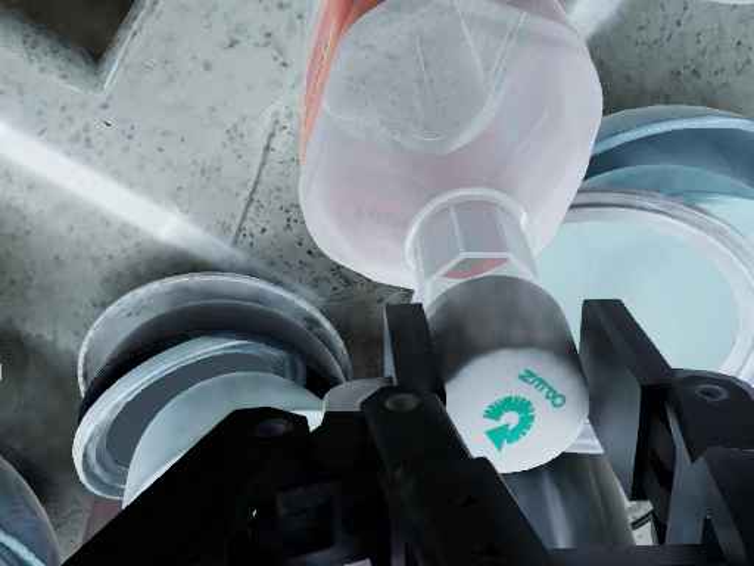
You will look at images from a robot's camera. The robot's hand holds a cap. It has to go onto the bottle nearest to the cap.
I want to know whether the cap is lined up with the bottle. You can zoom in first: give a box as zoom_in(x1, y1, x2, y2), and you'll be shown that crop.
zoom_in(340, 200, 680, 540)
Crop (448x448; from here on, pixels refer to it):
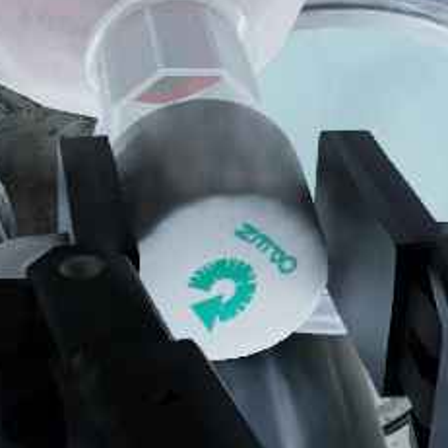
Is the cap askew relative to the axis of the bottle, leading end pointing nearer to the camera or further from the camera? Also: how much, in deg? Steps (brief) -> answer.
If it were straight, the cap would be seen about 42° from end-on
It's seen about 34° from end-on
Its rear end leans 42 - 34 = 8° nearer to the camera, so its leading end points further from the camera
Answer: 8° further
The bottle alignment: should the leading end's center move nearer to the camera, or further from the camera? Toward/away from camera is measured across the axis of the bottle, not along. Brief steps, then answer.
Leading end at (197, 189), bottle at (184, 130)
Gap along the axis ≈ 20.4 mm
Pushed straight on, it lands at (178, 111)
Its miss has a component of 19.9 px nearer to the camera
Scale that way ≈ 4.55 px/mm
Offset = 19.9 / 4.55 = 4.4 mm
Answer: further
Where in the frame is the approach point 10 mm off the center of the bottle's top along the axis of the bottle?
(193, 167)
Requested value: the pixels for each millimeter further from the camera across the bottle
4.5
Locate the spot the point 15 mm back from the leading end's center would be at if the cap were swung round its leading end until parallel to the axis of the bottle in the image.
(212, 256)
